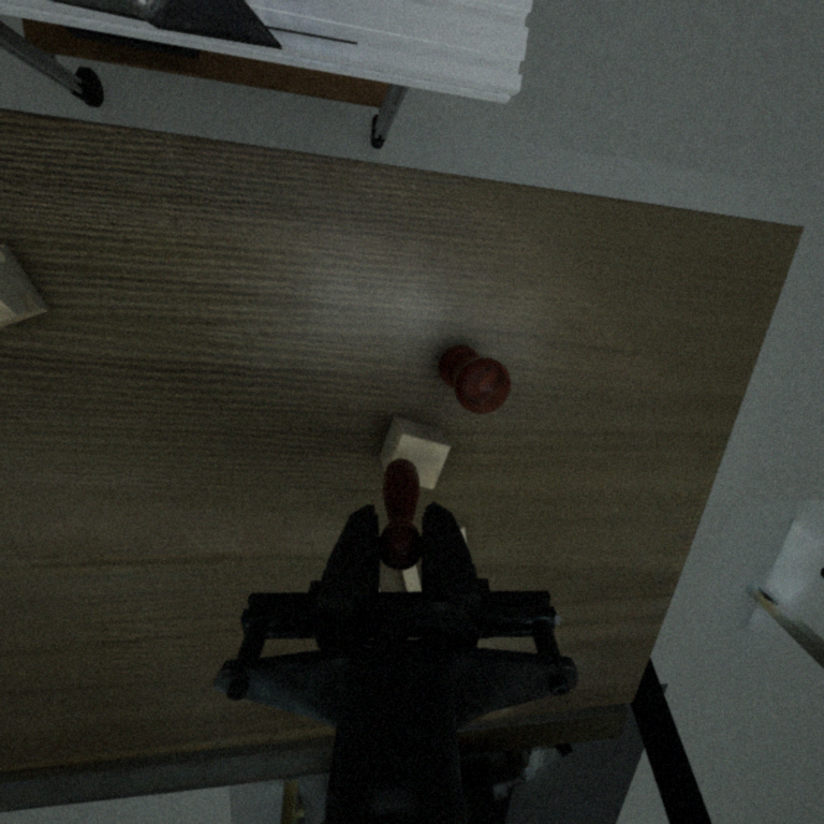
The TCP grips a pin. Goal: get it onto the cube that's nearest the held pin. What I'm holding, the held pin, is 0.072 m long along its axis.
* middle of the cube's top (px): (418, 463)
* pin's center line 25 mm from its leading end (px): (401, 496)
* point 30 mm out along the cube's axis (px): (430, 489)
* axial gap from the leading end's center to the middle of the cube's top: 9 mm
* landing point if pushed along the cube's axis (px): (398, 464)
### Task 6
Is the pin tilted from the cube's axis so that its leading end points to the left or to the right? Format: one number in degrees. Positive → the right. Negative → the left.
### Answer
9
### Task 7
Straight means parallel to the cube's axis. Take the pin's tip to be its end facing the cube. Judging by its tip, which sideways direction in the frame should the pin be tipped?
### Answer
Left
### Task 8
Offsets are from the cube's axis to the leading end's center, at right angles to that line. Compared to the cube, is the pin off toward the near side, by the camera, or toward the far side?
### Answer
Toward the near side, 4 mm.
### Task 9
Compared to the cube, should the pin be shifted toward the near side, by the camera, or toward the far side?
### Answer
Toward the far side, 4 mm.
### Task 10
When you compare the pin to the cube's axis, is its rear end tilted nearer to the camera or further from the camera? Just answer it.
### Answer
nearer
